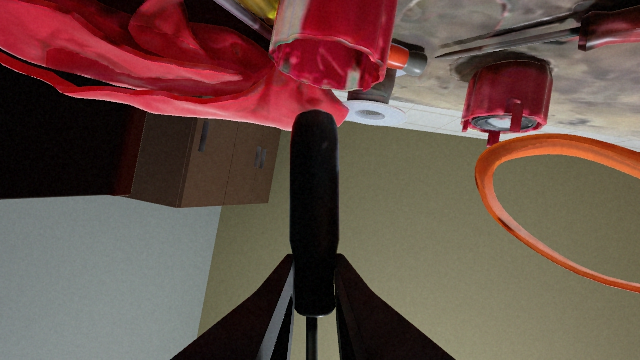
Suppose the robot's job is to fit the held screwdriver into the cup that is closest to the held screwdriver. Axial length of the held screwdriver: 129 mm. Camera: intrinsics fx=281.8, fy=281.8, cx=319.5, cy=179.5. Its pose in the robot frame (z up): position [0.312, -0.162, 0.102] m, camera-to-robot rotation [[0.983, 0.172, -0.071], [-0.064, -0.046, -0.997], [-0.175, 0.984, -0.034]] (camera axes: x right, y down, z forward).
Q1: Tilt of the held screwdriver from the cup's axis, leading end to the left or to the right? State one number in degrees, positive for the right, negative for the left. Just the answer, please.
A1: -10
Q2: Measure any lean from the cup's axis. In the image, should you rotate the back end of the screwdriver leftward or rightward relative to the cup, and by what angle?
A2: Leftward, 10°
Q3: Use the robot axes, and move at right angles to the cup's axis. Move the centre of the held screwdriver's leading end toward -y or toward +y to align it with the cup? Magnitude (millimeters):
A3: 0.5 mm -y
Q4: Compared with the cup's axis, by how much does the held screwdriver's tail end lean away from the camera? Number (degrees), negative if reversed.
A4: -6
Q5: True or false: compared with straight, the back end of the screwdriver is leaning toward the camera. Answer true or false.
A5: true
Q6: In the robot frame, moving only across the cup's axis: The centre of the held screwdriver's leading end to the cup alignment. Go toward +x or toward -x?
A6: +x
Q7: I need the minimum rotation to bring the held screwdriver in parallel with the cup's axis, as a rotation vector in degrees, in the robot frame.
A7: [4, -11, 0]
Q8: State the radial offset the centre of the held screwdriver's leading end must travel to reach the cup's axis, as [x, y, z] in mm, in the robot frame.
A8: [1.8, -0.5, 0.0]
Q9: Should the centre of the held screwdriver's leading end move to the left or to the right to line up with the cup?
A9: right
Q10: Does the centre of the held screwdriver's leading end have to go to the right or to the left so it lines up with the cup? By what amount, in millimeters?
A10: 1.9 mm right
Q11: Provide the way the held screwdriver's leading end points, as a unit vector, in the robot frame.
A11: [-0.18, -0.08, -0.98]
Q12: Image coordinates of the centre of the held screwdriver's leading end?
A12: (314, 112)
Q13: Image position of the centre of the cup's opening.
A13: (327, 68)
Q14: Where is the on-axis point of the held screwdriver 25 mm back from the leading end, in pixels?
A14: (314, 170)
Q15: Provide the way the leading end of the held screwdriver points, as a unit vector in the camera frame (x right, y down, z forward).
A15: [0.00, -0.99, 0.12]
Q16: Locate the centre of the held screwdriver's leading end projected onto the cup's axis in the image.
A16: (318, 113)
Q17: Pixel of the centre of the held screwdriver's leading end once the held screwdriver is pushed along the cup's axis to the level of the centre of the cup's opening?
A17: (322, 67)
